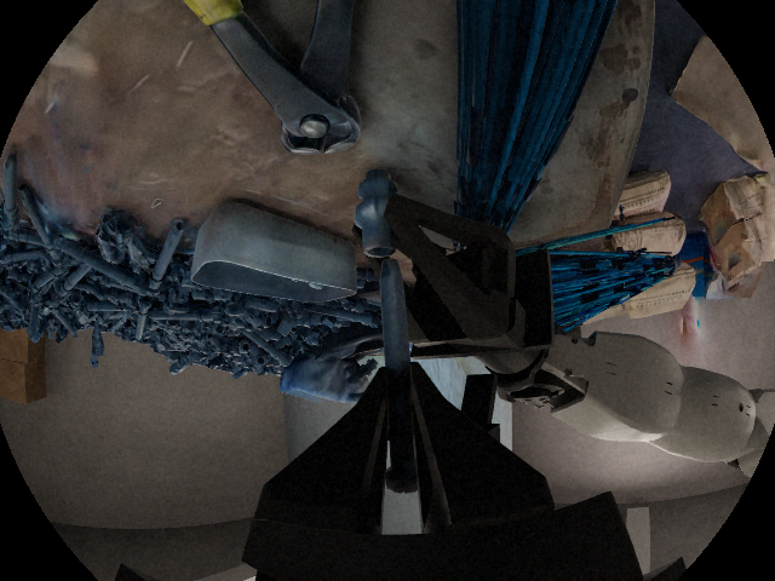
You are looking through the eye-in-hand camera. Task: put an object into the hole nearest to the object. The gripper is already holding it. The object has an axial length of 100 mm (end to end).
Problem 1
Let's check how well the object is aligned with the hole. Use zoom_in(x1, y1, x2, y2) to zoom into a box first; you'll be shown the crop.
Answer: zoom_in(310, 220, 440, 350)
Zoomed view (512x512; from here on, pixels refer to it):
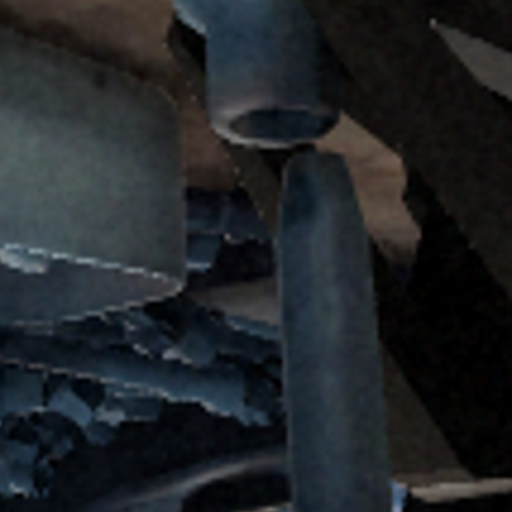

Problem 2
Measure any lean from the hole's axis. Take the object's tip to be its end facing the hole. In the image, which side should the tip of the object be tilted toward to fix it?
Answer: Right

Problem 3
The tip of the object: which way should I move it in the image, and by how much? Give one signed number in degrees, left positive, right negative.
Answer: -2°
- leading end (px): (315, 161)
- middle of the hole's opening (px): (275, 124)
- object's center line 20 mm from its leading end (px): (329, 335)
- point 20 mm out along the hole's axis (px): (282, 294)
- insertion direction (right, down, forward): [-0.05, -0.97, 0.23]
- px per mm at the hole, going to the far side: 3.2
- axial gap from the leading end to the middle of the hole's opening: 5.0 mm
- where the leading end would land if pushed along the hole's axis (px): (313, 120)
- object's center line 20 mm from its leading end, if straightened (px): (324, 336)
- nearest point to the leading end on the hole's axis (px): (276, 165)
